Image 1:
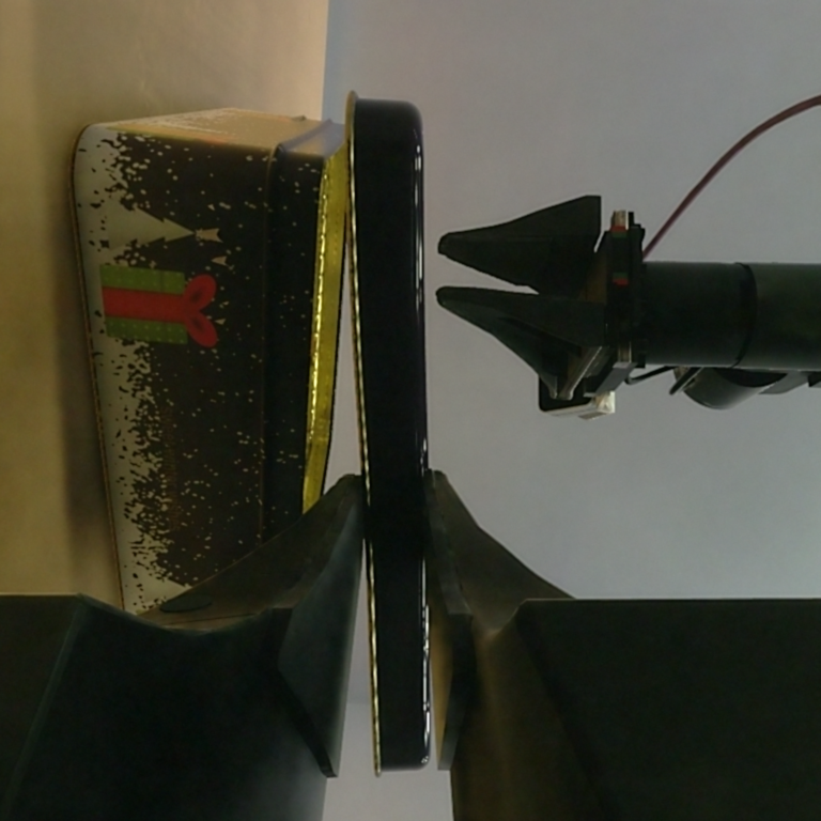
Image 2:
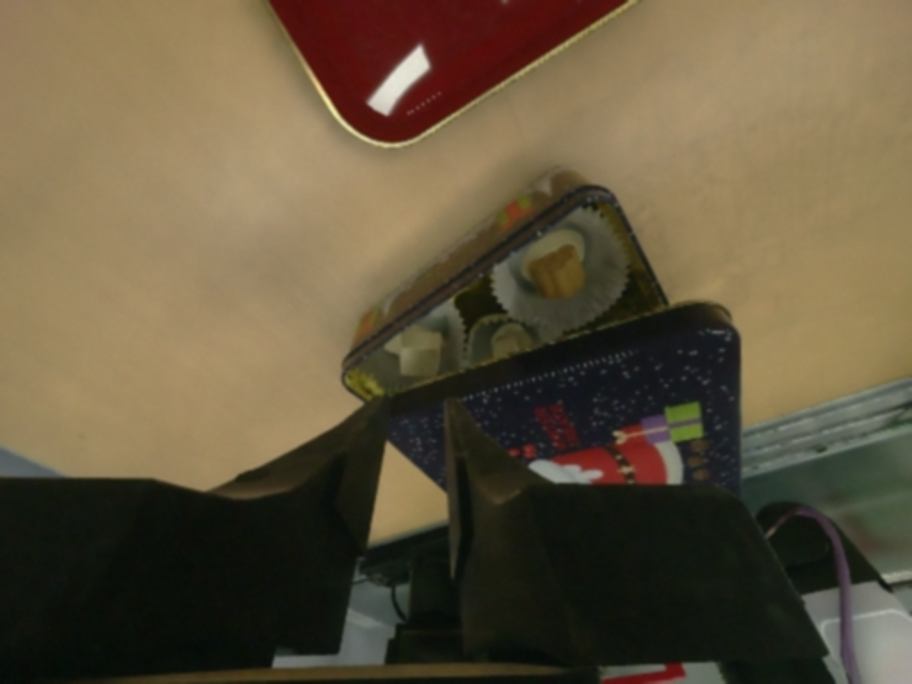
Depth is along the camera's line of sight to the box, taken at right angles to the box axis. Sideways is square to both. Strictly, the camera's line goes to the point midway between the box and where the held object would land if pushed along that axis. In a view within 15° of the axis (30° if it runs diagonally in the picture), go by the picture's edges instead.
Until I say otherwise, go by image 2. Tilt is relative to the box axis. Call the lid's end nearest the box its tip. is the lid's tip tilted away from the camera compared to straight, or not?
no

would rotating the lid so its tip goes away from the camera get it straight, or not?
yes

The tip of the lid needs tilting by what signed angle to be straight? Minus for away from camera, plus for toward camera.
-2.9°

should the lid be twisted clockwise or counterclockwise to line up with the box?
counterclockwise

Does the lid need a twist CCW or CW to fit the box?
It needs a 10.5° twist CCW.

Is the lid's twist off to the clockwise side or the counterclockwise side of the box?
clockwise

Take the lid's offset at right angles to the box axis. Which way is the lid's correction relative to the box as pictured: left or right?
Left

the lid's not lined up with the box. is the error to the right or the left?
to the right

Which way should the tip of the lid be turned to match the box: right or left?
Left

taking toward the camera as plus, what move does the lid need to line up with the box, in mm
+34.2 mm
